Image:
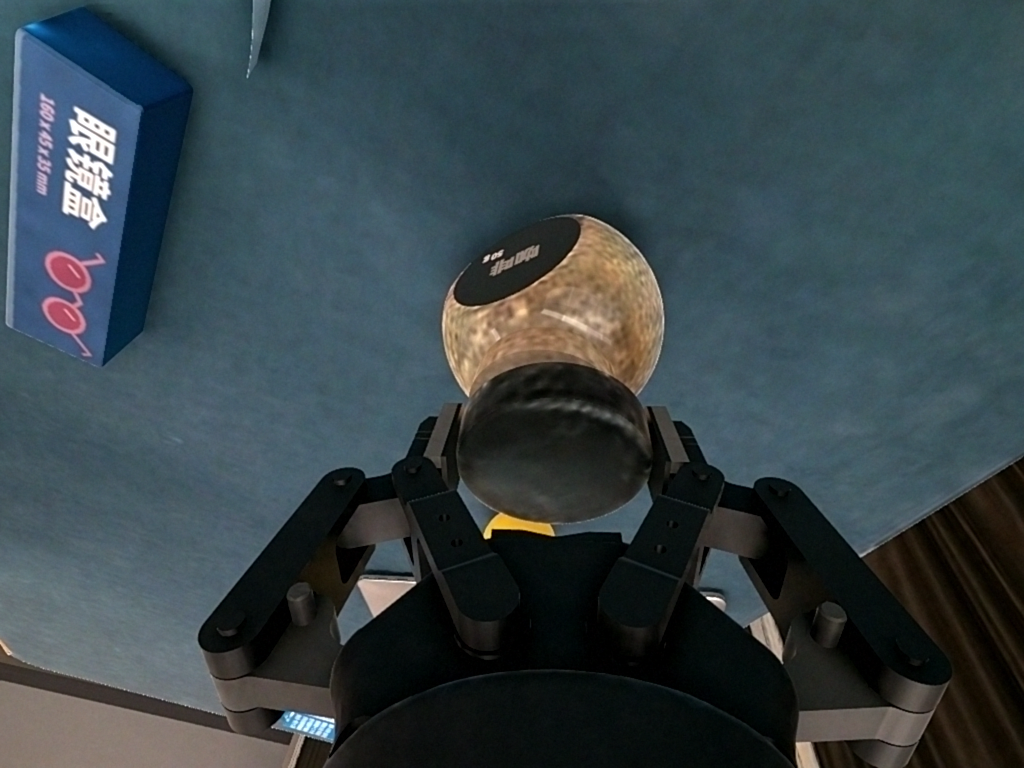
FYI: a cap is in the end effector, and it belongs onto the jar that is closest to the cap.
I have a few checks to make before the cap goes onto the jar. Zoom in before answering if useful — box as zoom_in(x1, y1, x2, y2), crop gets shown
zoom_in(410, 320, 690, 600)
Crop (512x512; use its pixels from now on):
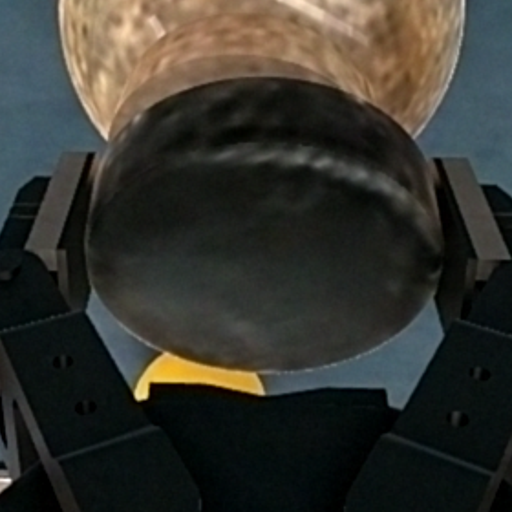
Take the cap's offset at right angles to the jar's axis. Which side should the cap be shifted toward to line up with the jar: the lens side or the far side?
the lens side
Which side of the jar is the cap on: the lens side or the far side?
the far side
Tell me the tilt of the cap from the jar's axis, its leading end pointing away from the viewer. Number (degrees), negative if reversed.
-1
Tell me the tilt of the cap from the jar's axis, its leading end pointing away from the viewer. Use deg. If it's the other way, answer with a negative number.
-1
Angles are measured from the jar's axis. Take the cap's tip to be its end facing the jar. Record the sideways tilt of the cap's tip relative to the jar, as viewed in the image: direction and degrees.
Left, 3°
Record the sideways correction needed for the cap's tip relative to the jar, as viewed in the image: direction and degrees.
Right, 3°
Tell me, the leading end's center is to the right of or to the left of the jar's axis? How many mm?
Right, 4.1 mm
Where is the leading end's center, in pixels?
(261,206)
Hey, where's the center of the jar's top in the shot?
(243,166)
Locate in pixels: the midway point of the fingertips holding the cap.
(261,199)
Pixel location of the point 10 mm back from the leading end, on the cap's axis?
(261,245)
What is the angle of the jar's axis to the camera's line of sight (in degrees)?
43 deg
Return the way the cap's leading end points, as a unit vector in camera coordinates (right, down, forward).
[0.05, -0.66, 0.75]
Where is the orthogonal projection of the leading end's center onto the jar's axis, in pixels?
(241,190)
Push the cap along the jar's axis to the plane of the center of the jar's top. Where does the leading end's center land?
(263,182)
